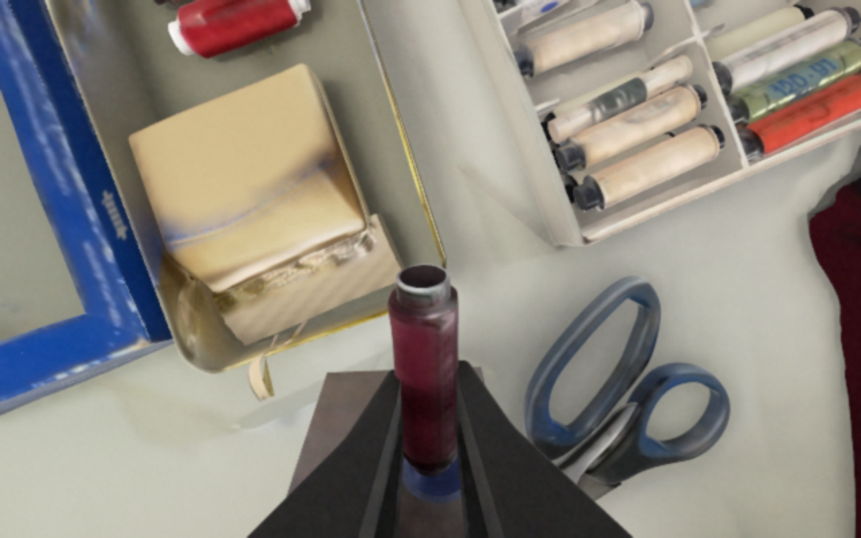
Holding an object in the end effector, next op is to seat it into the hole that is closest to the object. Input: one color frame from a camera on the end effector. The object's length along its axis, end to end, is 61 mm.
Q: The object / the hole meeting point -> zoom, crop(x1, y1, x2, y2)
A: crop(300, 190, 620, 510)
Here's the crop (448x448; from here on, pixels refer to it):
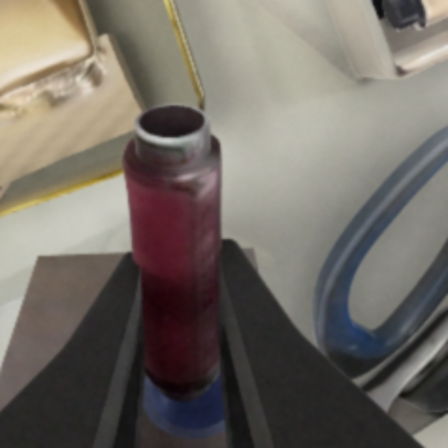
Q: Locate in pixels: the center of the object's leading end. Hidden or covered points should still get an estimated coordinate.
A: [183, 377]
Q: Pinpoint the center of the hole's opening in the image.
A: [194, 390]
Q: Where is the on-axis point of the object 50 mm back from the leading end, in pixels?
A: [174, 176]
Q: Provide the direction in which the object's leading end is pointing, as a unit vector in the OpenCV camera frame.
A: [0.03, 0.88, 0.48]
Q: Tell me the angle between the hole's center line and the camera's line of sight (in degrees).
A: 41 deg
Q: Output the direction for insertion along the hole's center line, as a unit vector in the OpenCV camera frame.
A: [0.04, 0.91, 0.42]
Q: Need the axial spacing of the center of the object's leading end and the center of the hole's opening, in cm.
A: 0.10 cm
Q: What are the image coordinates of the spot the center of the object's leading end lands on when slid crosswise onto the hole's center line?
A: [194, 386]
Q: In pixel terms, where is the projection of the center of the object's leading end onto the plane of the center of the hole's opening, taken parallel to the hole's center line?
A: [183, 380]
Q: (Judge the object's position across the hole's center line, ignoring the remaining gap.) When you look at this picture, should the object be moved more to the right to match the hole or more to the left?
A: right
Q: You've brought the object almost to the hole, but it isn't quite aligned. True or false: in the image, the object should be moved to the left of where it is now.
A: False
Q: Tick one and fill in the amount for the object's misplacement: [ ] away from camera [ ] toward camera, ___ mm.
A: Away from camera, 2.6 mm
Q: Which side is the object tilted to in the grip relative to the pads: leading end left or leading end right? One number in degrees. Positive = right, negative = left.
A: +1
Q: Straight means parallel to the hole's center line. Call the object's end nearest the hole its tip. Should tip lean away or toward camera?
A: toward
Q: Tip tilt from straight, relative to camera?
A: 4° away from the camera.
